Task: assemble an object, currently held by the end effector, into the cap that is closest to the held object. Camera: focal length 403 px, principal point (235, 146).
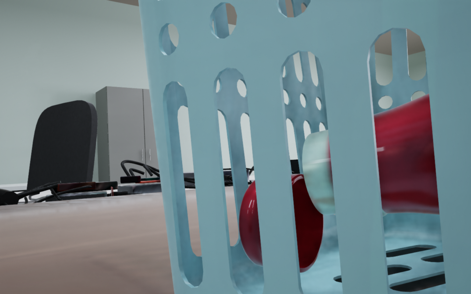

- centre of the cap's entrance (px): (304, 222)
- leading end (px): (320, 173)
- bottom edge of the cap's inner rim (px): (304, 268)
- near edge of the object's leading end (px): (302, 170)
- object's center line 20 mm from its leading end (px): (378, 164)
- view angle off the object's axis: 68 deg
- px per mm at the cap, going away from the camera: 1.4
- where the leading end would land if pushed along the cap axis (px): (312, 173)

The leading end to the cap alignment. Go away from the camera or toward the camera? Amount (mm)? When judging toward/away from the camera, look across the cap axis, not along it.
toward, 7 mm

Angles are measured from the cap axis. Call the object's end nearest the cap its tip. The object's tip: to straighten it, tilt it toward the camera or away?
Away, by 2°.

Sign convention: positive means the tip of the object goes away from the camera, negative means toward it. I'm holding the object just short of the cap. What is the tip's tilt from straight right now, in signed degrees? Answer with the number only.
-2

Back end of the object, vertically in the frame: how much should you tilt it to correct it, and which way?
7°, down
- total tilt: 8 deg
